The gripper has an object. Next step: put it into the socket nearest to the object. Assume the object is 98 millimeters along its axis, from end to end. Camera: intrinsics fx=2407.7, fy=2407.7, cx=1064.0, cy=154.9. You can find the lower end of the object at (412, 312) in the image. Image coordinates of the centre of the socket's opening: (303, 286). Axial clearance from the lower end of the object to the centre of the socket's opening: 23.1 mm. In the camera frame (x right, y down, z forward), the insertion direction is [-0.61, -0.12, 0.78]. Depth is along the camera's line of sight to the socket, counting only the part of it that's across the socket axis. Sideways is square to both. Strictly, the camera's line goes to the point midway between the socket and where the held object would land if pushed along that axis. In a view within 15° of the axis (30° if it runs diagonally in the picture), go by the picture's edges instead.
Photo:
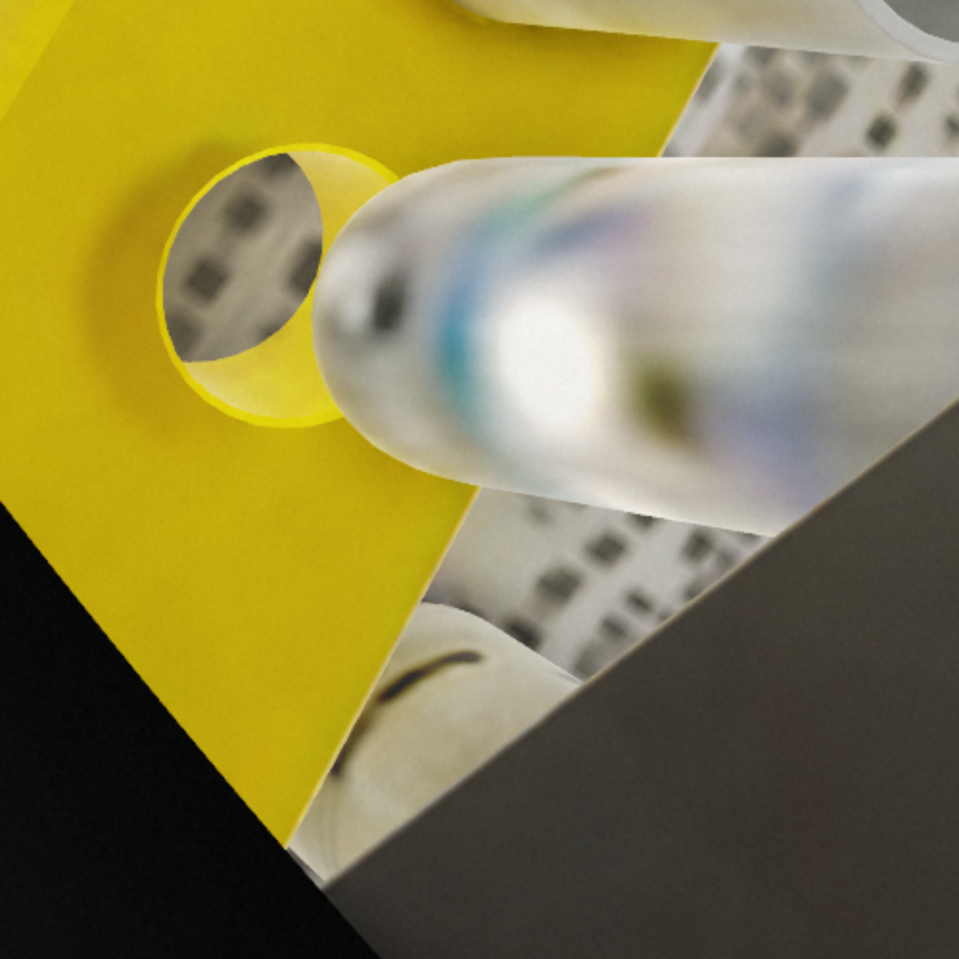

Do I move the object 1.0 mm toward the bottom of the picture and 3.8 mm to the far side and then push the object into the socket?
No. Tilt the object's back end 10° toward the bottom of the picture and 7° to the near side, pivoting on its leading end. Then make that move, and guide it straight in.
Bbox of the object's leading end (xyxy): [295, 182, 521, 444]
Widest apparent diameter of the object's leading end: 262 px
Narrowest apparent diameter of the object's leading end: 223 px
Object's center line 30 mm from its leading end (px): (819, 348)
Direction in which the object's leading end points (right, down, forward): [-0.75, -0.01, 0.66]
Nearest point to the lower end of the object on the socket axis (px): (467, 358)
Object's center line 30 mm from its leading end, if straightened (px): (708, 437)
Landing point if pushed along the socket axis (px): (252, 245)
